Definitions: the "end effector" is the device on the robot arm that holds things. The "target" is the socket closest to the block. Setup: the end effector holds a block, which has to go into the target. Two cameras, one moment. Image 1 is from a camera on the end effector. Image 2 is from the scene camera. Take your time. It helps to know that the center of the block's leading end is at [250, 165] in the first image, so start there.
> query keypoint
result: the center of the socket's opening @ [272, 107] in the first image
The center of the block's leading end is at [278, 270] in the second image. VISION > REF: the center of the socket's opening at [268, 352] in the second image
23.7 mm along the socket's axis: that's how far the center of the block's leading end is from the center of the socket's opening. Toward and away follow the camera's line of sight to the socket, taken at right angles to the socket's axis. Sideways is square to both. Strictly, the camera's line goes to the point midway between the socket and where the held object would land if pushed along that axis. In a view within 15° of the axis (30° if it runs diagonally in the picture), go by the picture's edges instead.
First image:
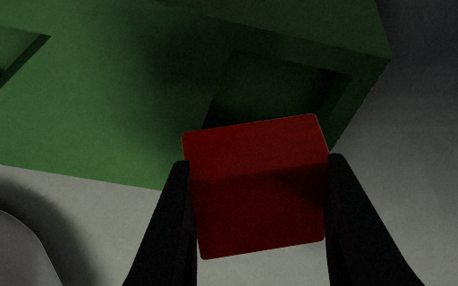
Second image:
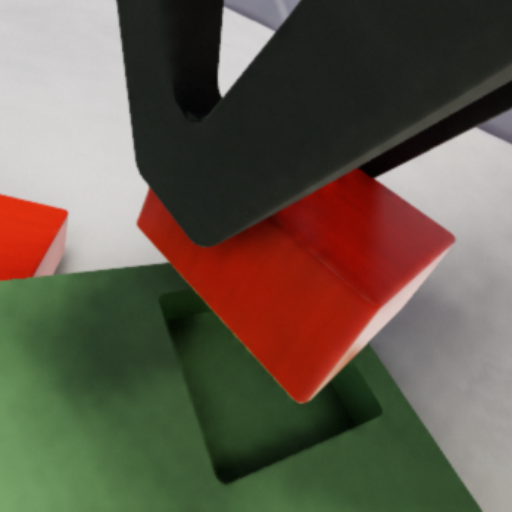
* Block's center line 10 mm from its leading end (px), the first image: [258, 197]
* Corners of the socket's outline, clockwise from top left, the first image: [230, 47], [354, 75], [305, 155], [198, 135]
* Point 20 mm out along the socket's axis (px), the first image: [276, 161]
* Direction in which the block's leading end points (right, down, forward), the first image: [-0.15, -0.72, 0.68]
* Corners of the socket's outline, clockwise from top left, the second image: [156, 294], [297, 273], [385, 413], [219, 487]
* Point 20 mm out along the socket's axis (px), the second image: [310, 284]
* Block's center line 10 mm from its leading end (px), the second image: [309, 218]
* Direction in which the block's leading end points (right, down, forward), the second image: [-0.41, 0.80, 0.43]
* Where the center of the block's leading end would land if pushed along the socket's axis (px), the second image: [232, 357]
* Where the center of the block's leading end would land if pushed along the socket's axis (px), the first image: [248, 99]

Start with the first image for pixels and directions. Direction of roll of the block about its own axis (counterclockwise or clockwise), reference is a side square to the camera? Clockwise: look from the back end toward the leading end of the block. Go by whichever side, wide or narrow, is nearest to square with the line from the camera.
Clockwise

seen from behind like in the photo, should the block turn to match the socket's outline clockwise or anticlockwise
clockwise

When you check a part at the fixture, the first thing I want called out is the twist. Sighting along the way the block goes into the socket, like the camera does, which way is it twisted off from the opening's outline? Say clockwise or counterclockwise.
counterclockwise

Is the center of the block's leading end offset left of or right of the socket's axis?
Left

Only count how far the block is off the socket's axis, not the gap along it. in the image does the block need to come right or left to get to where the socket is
right

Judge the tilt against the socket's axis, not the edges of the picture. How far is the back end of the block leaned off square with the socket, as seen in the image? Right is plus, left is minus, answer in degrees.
8°

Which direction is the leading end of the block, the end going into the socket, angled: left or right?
left

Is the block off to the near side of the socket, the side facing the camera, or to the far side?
near

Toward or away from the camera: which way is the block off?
Toward the camera

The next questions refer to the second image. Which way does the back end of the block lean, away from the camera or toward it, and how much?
Away from the camera, 8 degrees.

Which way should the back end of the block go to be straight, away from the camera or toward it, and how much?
Toward the camera, 8 degrees.

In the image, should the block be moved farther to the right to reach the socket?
Yes

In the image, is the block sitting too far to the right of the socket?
No
